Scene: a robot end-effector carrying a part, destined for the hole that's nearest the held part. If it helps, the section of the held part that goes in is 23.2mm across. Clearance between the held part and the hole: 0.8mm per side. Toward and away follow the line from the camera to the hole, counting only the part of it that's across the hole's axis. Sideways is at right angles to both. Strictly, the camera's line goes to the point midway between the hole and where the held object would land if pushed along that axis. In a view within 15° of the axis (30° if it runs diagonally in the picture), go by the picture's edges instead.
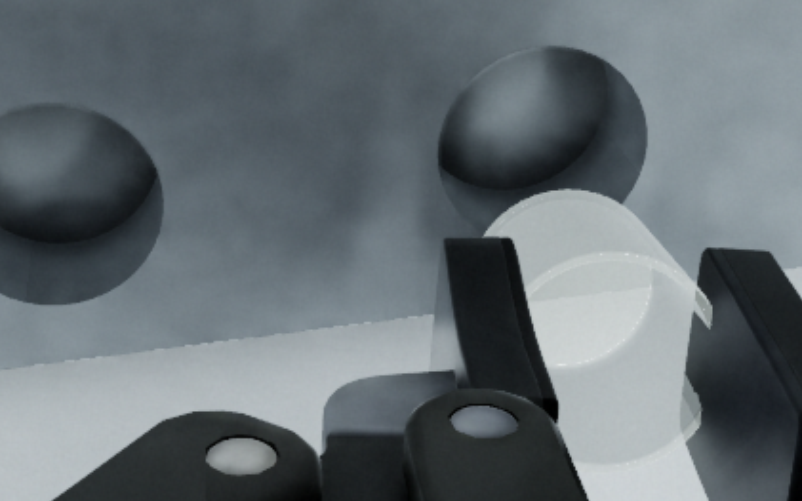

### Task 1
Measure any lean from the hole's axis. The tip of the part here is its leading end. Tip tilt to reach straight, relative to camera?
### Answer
10° toward the camera.
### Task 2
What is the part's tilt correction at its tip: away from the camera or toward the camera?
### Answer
The tip needs 10° toward the camera.
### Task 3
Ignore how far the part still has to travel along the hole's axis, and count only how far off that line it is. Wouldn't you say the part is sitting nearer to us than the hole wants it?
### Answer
No
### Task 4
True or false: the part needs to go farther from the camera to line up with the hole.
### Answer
False
